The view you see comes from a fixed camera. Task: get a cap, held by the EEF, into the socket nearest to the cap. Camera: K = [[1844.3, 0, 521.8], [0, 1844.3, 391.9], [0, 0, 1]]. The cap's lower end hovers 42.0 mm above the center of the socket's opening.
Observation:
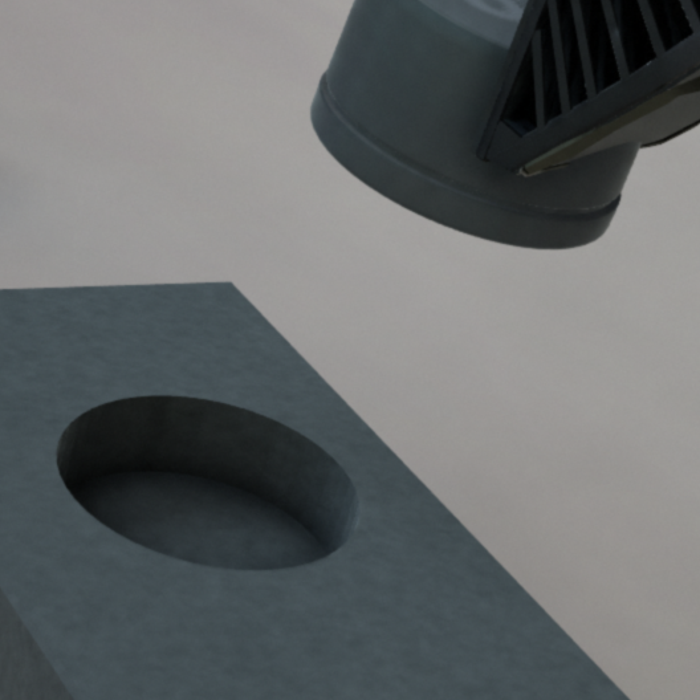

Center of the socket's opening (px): x=211, y=477
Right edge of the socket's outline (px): x=359, y=519
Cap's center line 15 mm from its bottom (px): x=517, y=26
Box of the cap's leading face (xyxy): [307, 88, 607, 252]
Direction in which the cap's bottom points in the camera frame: [-0.37, 0.81, 0.46]
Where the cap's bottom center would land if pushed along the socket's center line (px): x=348, y=521

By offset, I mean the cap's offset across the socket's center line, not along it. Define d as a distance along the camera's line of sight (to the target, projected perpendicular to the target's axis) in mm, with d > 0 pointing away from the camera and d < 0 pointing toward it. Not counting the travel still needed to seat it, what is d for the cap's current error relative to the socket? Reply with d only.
-1.1

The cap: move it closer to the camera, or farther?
Farther

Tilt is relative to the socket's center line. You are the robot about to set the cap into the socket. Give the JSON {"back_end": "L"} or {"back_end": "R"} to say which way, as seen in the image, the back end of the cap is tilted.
{"back_end": "R"}

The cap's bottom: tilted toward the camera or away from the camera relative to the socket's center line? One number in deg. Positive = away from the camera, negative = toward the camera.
1

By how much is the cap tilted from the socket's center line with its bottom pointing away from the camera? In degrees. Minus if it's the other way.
1
